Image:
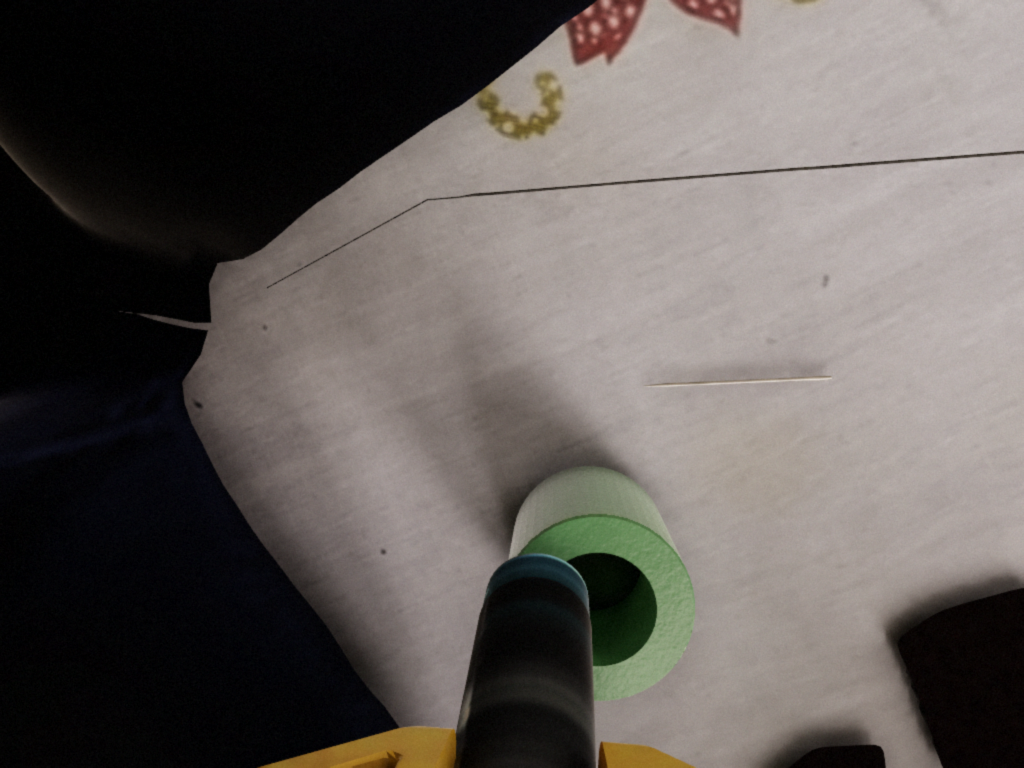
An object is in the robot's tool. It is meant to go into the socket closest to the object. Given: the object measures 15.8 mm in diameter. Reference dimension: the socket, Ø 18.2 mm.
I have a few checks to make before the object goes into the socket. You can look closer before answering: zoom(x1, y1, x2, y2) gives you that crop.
zoom(300, 348, 720, 768)
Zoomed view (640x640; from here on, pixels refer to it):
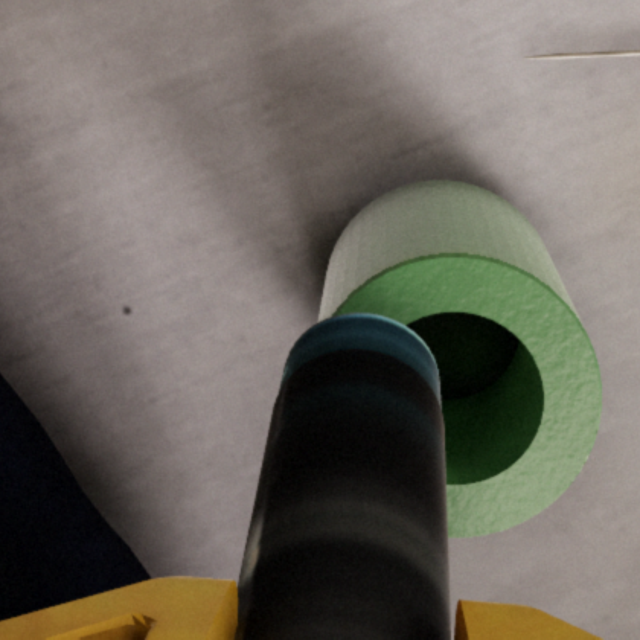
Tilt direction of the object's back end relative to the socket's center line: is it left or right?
left
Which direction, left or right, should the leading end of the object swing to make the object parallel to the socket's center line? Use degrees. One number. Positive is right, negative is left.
-2
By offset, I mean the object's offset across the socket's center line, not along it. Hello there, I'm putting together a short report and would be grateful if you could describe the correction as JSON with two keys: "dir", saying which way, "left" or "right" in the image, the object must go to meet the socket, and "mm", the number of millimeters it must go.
{"dir": "right", "mm": 9}
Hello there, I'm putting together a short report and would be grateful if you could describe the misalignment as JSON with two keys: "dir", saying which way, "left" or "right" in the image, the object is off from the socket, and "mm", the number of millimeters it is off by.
{"dir": "left", "mm": 9}
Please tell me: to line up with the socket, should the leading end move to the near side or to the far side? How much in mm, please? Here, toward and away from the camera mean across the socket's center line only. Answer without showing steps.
far side, 6 mm
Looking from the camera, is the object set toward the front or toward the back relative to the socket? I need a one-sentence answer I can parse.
It is set toward the front.
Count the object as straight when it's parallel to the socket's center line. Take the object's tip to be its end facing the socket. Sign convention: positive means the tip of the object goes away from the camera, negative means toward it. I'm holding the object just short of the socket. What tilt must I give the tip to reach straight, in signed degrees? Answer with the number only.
14
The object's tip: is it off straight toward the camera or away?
Toward, by 14°.
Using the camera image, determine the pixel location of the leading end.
[361, 380]
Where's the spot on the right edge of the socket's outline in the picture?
[544, 396]
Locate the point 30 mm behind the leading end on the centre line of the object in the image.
[342, 611]
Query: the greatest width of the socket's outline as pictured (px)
179 px
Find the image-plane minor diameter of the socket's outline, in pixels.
172 px
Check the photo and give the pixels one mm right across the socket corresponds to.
9.8
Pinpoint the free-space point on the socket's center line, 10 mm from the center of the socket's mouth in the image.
[459, 436]
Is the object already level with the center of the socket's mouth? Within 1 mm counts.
no
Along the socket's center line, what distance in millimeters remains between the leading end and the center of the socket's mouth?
9 mm
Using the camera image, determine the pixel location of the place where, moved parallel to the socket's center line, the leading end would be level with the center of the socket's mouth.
[363, 348]
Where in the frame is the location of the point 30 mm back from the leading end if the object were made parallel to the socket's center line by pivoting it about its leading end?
[352, 521]
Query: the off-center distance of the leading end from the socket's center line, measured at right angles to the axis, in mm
11 mm
